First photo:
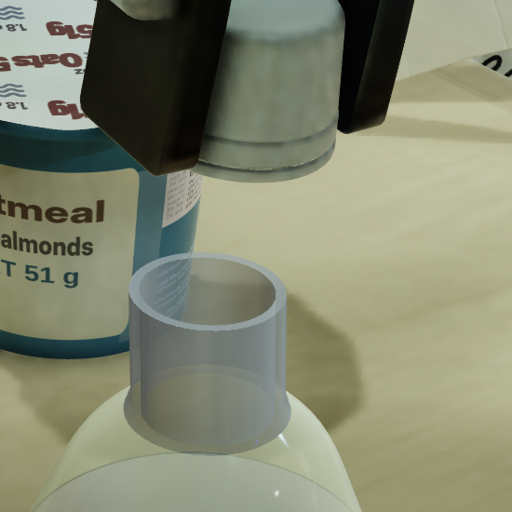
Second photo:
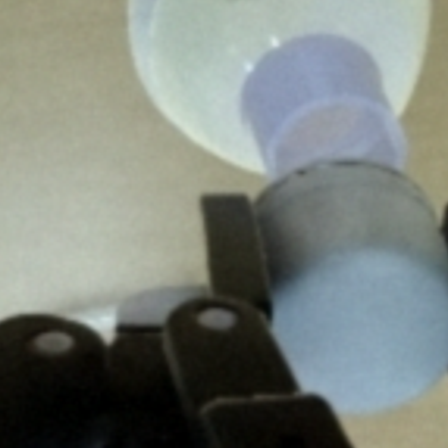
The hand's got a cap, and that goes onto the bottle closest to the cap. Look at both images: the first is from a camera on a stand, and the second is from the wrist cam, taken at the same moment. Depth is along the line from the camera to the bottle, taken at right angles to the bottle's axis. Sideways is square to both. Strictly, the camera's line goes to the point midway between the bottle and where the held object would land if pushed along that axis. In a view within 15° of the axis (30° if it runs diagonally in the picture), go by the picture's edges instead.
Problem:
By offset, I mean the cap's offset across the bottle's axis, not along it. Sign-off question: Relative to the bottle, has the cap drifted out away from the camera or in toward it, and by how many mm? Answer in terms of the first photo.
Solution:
Out away from the camera, 4.2 mm

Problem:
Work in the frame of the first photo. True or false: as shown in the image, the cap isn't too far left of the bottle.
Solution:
True

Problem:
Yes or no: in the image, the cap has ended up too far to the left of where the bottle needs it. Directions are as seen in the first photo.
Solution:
No

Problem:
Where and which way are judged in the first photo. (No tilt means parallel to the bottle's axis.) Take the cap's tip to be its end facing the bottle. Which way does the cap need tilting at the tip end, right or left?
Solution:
Right

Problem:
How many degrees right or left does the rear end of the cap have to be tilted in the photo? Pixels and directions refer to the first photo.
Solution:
5° left.
